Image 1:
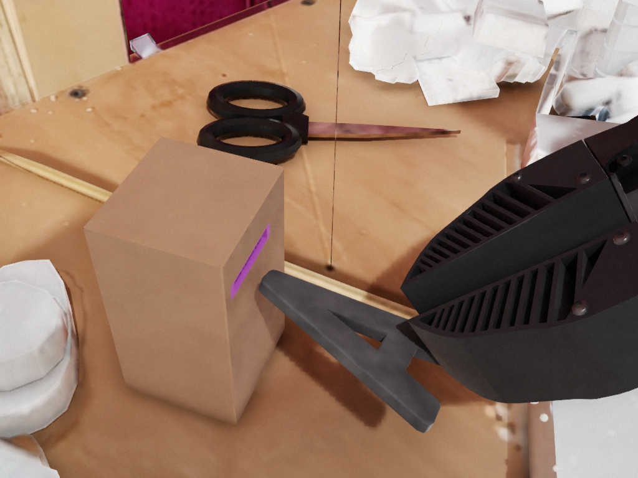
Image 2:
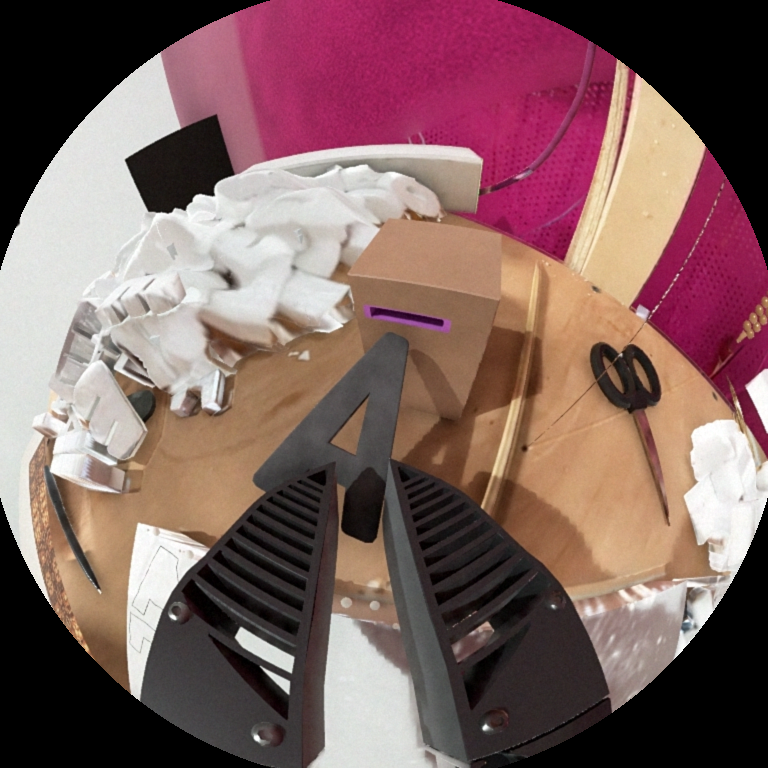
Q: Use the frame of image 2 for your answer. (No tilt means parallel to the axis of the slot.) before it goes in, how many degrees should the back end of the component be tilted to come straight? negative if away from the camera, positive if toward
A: +14°

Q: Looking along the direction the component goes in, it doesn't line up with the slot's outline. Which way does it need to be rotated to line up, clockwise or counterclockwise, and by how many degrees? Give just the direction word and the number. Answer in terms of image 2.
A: counterclockwise 15

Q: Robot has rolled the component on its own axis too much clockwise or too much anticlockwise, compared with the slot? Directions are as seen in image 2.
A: clockwise

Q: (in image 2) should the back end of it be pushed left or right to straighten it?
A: right

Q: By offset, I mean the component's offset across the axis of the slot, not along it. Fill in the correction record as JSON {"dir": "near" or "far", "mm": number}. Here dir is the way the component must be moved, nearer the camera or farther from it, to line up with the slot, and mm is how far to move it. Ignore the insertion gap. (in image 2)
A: {"dir": "near", "mm": 4.7}

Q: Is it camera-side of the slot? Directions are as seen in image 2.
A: No.

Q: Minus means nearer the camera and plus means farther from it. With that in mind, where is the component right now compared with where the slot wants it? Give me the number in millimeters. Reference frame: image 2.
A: +4.7 mm
